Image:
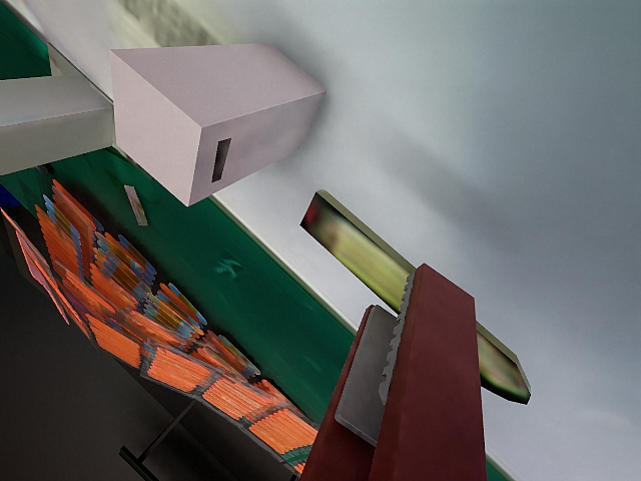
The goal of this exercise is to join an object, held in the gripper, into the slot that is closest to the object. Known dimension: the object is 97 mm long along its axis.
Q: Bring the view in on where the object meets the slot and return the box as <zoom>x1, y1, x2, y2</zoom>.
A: <zoom>170, 30, 450, 310</zoom>
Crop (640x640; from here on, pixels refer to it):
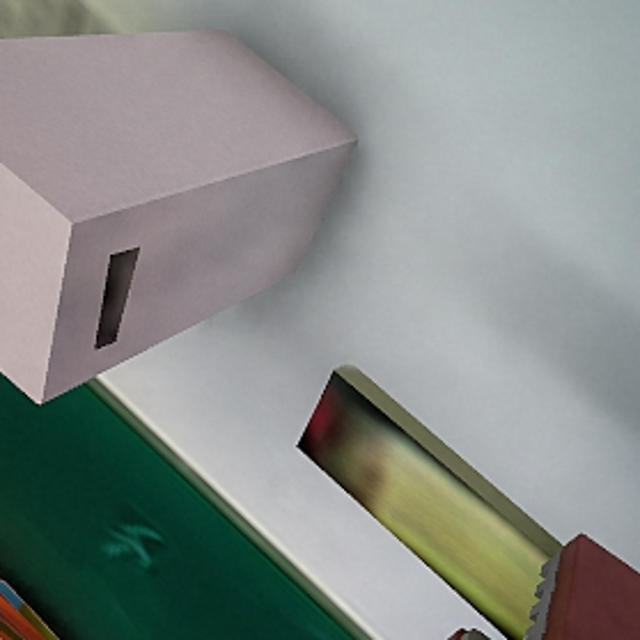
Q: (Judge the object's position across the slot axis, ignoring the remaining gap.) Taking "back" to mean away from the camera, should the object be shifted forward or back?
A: forward
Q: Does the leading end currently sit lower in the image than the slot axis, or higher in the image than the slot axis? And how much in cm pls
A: Higher, 0.84 cm
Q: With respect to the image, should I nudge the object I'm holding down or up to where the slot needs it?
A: down
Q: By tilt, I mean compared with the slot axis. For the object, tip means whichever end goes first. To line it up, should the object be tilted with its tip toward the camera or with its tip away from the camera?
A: Tilt it 2° with its tip toward the camera.
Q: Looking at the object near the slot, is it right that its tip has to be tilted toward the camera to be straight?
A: Yes
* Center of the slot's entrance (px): [113, 302]
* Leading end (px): [317, 404]
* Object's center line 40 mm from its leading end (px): [515, 579]
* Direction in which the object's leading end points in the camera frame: [-0.74, -0.66, 0.10]
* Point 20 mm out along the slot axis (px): [208, 383]
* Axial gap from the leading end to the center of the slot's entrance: 3.46 cm
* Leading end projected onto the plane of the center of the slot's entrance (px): [152, 266]
